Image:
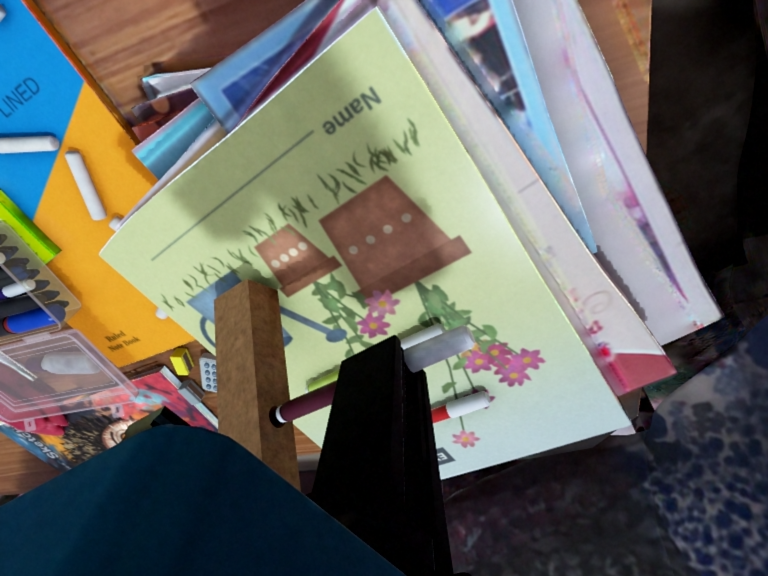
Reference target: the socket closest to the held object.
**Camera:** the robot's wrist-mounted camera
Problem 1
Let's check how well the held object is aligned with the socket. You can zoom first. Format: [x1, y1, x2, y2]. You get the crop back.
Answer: [230, 350, 330, 450]
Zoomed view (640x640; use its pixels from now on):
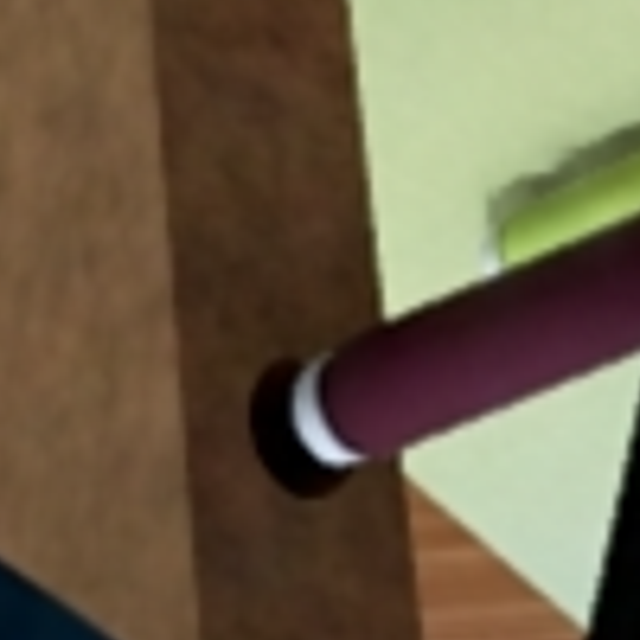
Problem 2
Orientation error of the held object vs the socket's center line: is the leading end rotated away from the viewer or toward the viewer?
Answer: Toward
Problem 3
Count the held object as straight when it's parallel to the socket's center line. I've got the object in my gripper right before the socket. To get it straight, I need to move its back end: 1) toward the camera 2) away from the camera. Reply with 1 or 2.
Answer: 1
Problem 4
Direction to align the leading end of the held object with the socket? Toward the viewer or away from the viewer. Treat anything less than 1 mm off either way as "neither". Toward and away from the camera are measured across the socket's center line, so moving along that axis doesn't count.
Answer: Away
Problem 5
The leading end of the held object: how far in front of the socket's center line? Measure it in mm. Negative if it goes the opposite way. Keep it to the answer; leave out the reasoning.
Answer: 1.7
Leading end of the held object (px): (313,419)
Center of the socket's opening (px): (304,426)
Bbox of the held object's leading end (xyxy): [277, 369, 348, 469]
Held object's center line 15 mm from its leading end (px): (495,342)
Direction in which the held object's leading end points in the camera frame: [-0.84, 0.42, 0.35]
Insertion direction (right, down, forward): [-0.81, 0.42, 0.41]
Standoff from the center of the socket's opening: 2.5 mm
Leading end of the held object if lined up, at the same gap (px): (332,414)
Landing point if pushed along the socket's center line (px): (285,431)
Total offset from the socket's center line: 1.7 mm
